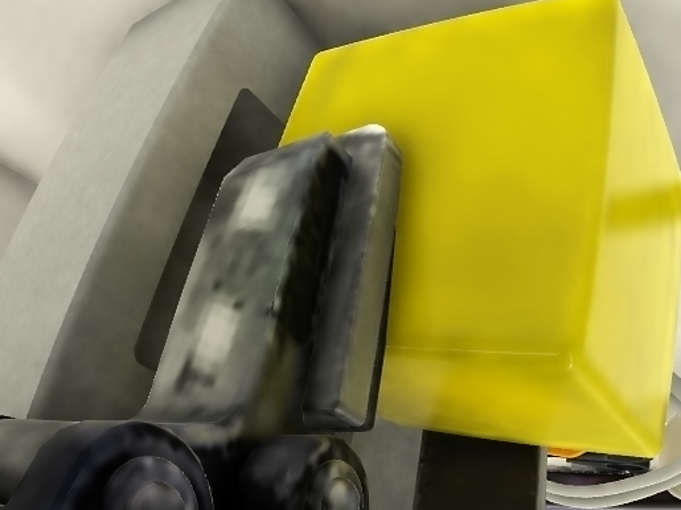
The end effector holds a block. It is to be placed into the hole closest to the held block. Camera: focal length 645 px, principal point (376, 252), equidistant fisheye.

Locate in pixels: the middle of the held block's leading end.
(357, 252)
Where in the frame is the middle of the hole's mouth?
(294, 285)
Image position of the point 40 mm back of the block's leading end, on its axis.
(585, 247)
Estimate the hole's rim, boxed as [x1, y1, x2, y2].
[130, 83, 398, 465]
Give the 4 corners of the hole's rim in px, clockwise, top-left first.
(243, 83), (398, 238), (345, 465), (130, 359)
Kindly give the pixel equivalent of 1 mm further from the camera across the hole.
3.8
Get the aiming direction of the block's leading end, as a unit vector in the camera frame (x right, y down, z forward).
[-0.80, 0.02, 0.59]
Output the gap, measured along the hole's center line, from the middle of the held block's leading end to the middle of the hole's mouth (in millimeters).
10.3 mm
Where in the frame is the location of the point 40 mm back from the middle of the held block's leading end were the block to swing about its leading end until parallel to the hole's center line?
(585, 221)
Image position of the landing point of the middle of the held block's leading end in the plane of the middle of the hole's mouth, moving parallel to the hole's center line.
(311, 258)
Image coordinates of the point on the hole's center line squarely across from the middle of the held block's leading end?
(341, 280)
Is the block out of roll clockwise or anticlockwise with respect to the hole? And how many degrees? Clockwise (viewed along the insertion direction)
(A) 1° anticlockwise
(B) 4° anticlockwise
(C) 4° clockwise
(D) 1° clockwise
B
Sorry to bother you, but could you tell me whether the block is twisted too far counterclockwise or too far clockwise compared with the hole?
Counterclockwise
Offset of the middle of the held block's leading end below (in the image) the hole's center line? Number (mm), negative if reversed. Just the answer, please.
-4.4
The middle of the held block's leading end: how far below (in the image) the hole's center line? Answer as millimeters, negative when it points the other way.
-4.4
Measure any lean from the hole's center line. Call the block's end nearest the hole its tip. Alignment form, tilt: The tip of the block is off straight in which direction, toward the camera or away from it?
The tip is off straight by 2° away from the camera.
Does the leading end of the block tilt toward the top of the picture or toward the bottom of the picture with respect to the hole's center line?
up
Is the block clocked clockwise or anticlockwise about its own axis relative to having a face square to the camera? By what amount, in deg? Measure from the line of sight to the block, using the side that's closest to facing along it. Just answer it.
clockwise, 27°
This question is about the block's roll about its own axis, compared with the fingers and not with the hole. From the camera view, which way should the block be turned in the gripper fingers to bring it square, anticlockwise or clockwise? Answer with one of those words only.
clockwise
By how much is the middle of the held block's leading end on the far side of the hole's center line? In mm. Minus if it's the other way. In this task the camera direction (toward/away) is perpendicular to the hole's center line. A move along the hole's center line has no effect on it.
5.4
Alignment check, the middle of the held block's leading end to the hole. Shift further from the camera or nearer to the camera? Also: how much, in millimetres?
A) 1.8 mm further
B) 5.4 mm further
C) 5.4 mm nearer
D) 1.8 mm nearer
C
